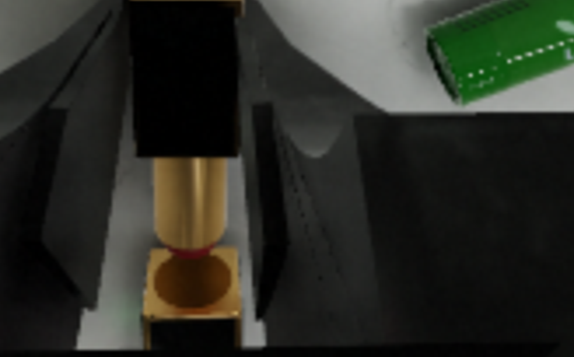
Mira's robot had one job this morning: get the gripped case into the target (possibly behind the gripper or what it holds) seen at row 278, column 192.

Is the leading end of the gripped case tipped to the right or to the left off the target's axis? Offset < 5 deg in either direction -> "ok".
ok
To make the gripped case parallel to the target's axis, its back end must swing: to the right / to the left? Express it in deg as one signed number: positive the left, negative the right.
1
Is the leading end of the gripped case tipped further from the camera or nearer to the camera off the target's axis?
Further
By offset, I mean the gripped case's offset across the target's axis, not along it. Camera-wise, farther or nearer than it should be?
Farther
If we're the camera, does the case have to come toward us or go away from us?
toward us
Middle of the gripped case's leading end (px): (190, 242)
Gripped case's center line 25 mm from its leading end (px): (189, 154)
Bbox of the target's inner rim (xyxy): [153, 251, 232, 309]
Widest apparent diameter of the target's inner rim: 79 px
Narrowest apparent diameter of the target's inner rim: 57 px
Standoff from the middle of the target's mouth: 7.9 mm
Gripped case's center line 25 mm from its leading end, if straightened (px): (187, 152)
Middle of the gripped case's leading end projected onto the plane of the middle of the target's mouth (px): (191, 269)
